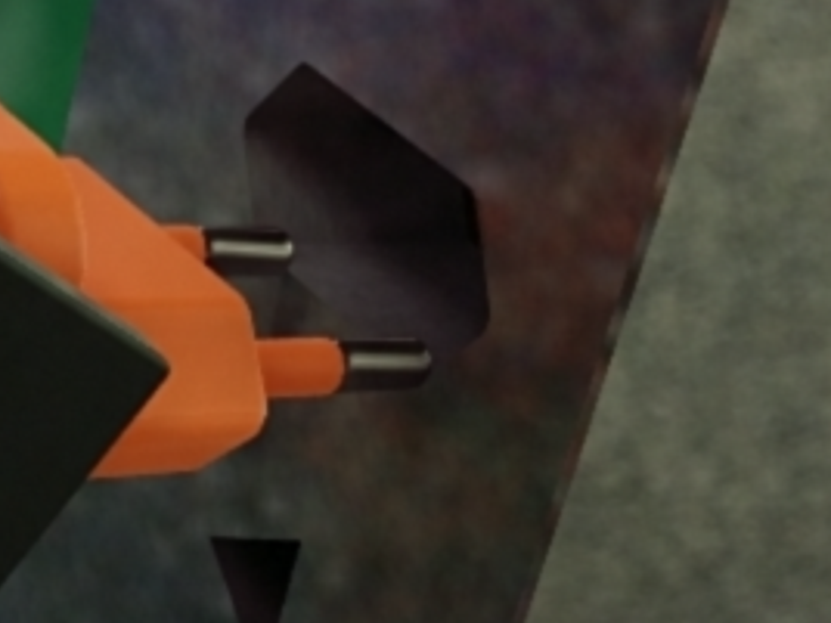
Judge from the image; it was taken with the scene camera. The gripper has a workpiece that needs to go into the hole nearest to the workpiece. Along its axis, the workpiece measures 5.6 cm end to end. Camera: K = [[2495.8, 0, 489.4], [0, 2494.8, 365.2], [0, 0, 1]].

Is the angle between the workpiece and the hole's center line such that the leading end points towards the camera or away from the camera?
away

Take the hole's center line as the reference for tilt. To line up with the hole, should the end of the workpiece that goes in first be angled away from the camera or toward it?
toward

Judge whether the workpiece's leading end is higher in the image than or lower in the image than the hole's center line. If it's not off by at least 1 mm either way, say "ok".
lower

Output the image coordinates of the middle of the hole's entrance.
(358,217)

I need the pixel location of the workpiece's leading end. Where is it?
(350,305)

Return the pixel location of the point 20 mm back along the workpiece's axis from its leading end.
(131,309)

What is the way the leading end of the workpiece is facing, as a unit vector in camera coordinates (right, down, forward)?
[0.72, -0.03, 0.69]

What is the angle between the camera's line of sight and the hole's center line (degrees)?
54 degrees

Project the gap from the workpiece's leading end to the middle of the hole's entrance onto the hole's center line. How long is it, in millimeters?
1 mm

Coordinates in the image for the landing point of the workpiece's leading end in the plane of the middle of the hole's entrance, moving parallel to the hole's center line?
(364,304)
